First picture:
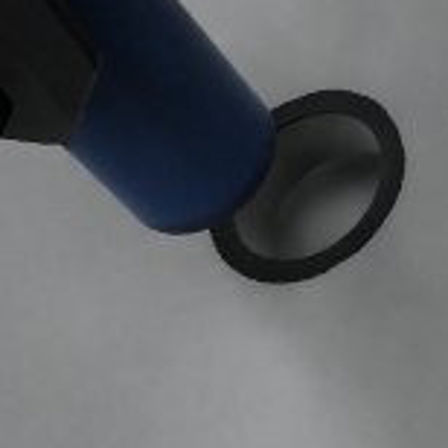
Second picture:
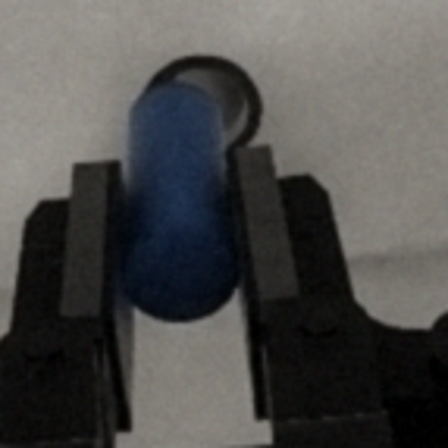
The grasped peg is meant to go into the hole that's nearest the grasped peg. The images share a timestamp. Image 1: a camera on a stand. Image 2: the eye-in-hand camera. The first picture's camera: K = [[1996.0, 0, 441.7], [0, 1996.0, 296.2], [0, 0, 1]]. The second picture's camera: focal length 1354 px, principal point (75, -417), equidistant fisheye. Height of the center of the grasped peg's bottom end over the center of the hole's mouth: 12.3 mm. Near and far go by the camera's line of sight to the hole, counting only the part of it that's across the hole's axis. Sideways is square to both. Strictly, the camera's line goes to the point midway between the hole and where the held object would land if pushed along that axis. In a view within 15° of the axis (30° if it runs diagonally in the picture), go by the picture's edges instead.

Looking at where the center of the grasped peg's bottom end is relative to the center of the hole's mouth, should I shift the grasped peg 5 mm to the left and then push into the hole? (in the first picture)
No. That move goes the wrong way. Swing the grasped peg's back end 2° to the left and 3° further from the camera, pivoting on its leading end. Move the grasped peg 5 mm to the right. Then guide it straight in.
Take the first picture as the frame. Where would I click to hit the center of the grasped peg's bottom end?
(200, 161)
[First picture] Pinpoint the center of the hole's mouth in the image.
(305, 184)
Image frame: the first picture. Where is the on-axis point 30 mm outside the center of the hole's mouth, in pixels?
(141, 15)
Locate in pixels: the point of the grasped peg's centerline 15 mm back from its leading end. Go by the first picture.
(122, 75)
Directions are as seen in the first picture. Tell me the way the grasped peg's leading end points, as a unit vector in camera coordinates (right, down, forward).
[0.35, 0.44, 0.82]
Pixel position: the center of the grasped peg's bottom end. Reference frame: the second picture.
(174, 123)
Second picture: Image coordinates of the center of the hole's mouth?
(201, 111)
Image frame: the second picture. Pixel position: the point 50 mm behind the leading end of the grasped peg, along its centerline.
(182, 275)
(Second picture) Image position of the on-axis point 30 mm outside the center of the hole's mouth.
(206, 178)
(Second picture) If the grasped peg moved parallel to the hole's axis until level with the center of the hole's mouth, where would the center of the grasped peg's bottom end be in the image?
(174, 98)
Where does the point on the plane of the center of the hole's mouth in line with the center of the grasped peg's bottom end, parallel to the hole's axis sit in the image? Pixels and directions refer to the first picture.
(265, 223)
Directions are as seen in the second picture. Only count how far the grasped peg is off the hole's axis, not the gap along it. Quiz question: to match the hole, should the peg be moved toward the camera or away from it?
Away from it
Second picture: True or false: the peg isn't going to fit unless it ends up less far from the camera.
False
